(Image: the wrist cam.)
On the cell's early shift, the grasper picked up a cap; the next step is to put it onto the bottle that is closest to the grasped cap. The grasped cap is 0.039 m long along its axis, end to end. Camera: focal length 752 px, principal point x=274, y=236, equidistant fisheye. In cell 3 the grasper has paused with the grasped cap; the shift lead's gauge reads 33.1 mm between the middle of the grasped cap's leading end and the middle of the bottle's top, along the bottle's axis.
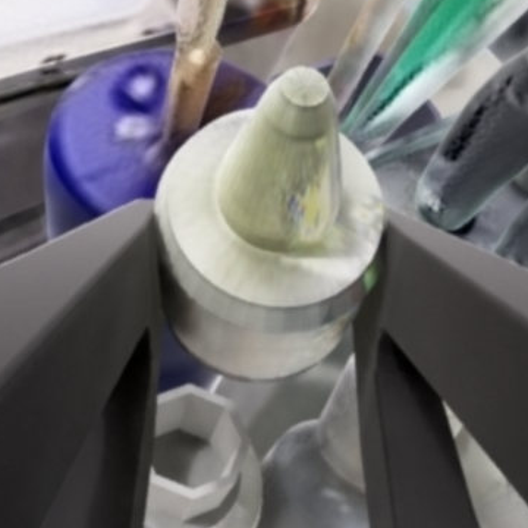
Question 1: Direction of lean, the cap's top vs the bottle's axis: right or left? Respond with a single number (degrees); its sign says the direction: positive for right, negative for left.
-4

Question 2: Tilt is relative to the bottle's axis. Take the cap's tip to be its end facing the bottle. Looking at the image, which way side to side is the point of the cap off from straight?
Right

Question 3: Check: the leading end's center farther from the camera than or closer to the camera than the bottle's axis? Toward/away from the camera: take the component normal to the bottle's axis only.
farther

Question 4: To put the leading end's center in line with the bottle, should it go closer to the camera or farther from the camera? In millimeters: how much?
closer, 8.9 mm

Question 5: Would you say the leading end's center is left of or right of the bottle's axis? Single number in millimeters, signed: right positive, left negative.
0.4

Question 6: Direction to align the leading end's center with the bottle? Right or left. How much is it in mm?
left, 0.4 mm

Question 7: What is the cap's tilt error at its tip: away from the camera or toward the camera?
The tip is off by 8° away from the camera.

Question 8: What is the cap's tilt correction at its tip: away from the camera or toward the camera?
The tip needs 8° toward the camera.

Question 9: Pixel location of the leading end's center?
x=254, y=290

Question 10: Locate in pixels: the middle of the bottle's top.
x=190, y=440

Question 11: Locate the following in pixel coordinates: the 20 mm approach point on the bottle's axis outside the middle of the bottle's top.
x=208, y=394

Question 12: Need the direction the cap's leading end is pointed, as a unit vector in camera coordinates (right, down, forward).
[-0.09, 0.44, 0.89]

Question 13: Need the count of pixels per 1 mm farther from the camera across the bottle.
6.3

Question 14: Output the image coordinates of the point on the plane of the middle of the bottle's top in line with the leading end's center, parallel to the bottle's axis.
x=213, y=390

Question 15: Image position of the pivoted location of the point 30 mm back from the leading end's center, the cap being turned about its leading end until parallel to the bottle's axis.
x=323, y=121

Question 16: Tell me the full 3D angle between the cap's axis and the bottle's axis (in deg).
9 degrees
